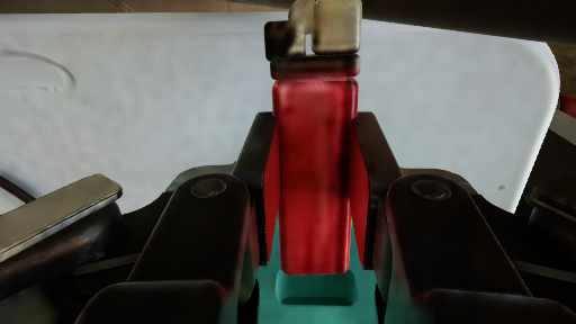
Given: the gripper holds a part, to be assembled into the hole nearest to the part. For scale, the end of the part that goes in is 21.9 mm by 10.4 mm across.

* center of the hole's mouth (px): (315, 285)
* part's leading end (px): (314, 268)
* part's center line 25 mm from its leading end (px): (312, 199)
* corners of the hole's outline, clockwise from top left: (278, 266), (353, 267), (359, 306), (273, 304)
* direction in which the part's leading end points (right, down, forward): [0.05, 0.93, 0.36]
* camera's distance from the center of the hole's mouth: 12.1 cm
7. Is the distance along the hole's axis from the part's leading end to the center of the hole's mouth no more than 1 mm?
no
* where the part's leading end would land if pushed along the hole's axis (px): (314, 291)
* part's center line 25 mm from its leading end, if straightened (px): (311, 205)
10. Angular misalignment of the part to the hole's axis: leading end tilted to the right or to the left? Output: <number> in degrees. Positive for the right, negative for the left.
0
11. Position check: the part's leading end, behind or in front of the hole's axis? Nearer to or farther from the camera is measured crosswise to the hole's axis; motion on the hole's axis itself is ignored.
in front
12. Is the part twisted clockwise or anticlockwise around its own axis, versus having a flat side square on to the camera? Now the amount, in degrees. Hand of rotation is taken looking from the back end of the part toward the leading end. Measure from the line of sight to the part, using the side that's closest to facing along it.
1° anticlockwise
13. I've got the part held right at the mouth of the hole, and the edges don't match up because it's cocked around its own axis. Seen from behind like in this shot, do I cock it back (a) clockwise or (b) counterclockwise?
a
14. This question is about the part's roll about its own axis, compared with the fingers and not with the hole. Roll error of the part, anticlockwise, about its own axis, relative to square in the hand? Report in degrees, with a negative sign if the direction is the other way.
2
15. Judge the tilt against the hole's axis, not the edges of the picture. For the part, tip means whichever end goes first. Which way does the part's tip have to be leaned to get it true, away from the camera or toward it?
Away
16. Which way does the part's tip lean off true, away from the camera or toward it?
Toward
